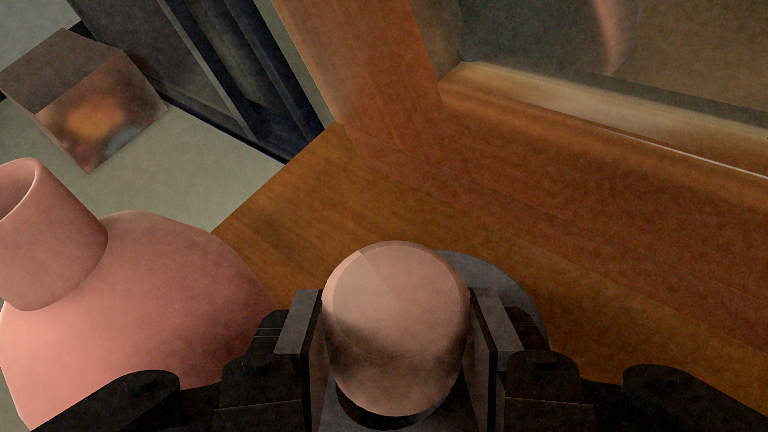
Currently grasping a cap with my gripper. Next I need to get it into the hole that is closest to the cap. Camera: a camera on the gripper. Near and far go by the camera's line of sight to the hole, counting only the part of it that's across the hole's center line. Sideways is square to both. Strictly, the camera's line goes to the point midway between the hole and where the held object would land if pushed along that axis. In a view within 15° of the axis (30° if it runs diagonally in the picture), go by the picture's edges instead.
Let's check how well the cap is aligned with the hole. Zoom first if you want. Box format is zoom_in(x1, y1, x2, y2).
zoom_in(300, 182, 550, 432)
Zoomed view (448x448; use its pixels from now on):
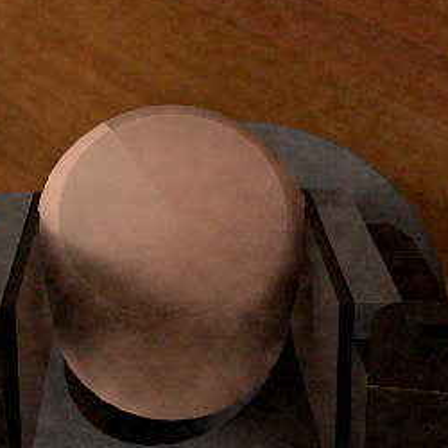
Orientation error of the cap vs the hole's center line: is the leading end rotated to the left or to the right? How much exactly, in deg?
left, 13°
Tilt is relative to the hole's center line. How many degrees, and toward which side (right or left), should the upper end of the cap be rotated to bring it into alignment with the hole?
13° to the left
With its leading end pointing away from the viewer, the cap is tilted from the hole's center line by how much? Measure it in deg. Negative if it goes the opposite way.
+19
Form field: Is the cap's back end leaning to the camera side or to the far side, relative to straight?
The back end leans 19° to the camera side.
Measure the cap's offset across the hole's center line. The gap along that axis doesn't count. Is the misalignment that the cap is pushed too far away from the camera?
No
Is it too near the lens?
Yes
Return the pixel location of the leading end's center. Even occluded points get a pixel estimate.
[170, 301]
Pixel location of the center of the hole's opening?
[171, 333]
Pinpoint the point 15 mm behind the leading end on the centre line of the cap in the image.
[171, 255]
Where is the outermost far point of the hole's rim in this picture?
[121, 258]
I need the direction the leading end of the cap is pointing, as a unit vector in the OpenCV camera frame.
[0.01, 0.57, 0.82]
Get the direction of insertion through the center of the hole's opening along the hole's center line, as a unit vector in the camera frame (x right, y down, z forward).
[0.36, 0.66, 0.67]
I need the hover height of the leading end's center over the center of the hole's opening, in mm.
8.3 mm
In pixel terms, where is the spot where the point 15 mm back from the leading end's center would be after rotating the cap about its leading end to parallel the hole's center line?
[131, 242]
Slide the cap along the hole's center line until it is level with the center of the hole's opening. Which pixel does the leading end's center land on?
[190, 330]
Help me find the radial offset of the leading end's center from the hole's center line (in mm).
3.0 mm
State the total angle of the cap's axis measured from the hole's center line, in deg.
23°
